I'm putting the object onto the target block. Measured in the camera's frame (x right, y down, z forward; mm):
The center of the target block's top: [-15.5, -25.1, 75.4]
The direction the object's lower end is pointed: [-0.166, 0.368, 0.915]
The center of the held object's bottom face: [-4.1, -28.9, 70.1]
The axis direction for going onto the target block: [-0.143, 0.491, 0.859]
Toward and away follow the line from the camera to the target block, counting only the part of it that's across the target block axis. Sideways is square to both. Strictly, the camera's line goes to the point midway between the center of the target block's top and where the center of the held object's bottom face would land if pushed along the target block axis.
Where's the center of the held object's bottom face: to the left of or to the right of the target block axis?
right
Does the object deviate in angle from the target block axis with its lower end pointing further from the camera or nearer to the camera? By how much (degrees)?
further, 8 deg
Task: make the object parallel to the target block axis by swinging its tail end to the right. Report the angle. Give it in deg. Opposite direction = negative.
-1
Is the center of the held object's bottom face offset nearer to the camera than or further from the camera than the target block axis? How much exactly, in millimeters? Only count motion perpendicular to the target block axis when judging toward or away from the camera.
further, 0.3 mm
